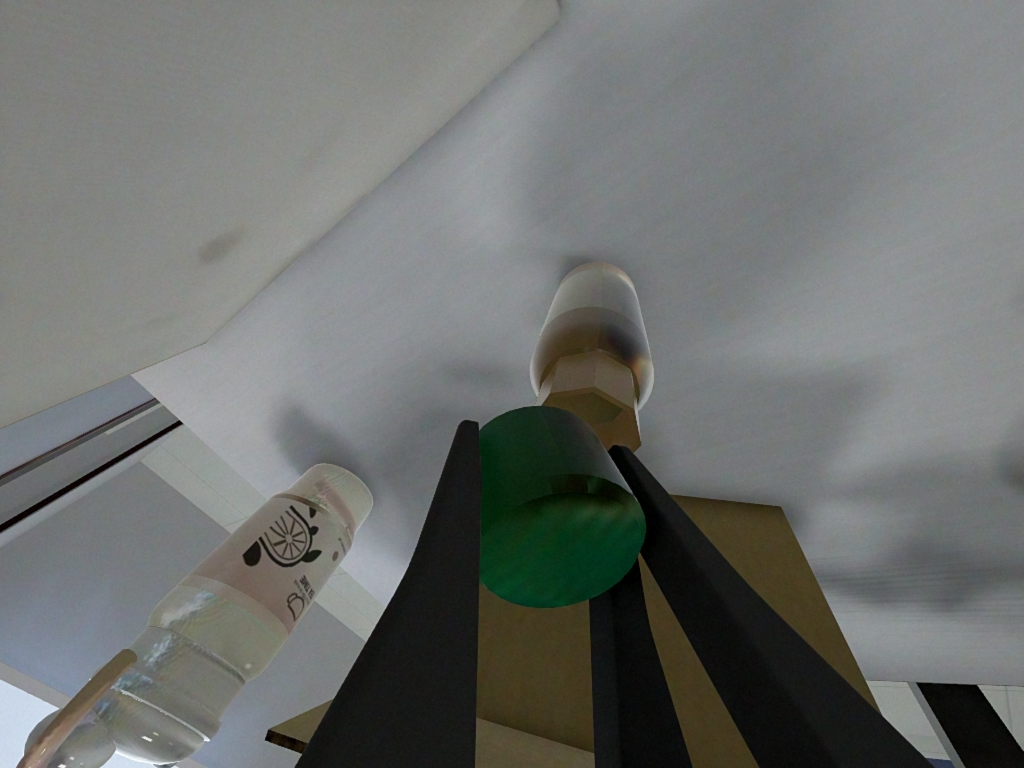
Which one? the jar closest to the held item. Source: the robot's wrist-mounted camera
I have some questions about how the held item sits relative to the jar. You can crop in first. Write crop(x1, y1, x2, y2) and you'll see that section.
crop(350, 290, 680, 620)
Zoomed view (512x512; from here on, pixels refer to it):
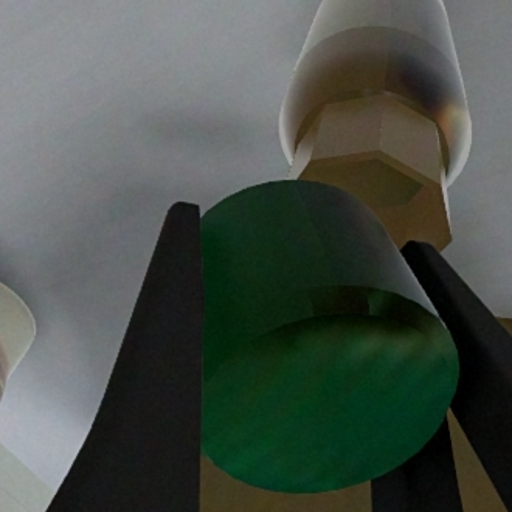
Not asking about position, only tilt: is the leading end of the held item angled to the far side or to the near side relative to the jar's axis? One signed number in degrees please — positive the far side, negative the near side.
+8
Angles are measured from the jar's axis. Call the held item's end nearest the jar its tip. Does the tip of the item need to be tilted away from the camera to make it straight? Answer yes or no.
no
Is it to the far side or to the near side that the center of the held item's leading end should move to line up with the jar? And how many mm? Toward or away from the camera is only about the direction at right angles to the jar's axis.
near side, 3 mm
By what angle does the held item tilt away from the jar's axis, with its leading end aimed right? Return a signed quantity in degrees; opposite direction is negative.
-21
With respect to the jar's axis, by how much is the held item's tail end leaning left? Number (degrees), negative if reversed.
-21
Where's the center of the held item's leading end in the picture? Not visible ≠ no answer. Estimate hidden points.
[285, 273]
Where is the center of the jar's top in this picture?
[362, 223]
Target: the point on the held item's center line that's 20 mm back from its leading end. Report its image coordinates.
[317, 389]
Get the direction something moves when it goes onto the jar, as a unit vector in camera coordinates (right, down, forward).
[0.24, -0.51, 0.82]
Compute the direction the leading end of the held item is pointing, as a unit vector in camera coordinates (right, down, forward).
[-0.12, -0.44, 0.89]
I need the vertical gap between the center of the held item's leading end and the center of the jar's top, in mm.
11 mm
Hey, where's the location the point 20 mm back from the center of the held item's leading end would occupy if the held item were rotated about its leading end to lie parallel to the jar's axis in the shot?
[252, 397]
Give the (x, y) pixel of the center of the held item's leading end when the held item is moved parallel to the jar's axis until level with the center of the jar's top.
[298, 225]
